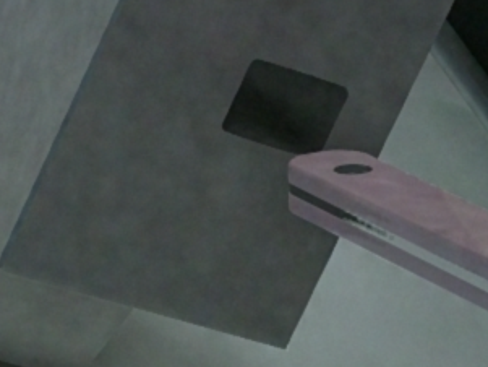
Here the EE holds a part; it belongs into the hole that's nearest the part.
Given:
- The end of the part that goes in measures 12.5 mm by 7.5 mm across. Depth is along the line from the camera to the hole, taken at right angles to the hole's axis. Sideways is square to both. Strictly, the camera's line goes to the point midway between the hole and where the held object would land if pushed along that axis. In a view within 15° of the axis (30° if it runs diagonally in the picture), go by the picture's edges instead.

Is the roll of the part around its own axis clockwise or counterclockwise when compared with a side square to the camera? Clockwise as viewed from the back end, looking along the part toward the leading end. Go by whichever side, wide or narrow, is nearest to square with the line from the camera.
counterclockwise
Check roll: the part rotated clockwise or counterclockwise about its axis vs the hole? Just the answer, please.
counterclockwise
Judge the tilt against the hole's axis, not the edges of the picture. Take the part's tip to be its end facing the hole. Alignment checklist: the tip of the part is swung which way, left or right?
left
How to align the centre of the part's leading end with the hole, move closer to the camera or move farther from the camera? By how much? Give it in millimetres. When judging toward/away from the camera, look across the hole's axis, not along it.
closer, 1.4 mm
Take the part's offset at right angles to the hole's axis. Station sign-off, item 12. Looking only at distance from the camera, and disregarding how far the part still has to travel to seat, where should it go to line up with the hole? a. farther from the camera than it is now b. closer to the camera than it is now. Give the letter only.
b
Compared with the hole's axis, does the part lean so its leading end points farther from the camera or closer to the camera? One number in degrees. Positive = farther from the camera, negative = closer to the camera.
5
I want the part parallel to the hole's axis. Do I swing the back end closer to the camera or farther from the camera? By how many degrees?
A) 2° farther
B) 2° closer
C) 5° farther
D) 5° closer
C
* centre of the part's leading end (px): (314, 175)
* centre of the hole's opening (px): (285, 109)
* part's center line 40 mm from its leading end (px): (450, 242)
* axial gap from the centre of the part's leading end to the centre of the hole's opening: 15.9 mm
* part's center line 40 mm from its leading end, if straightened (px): (425, 300)
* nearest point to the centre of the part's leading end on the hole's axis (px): (326, 154)
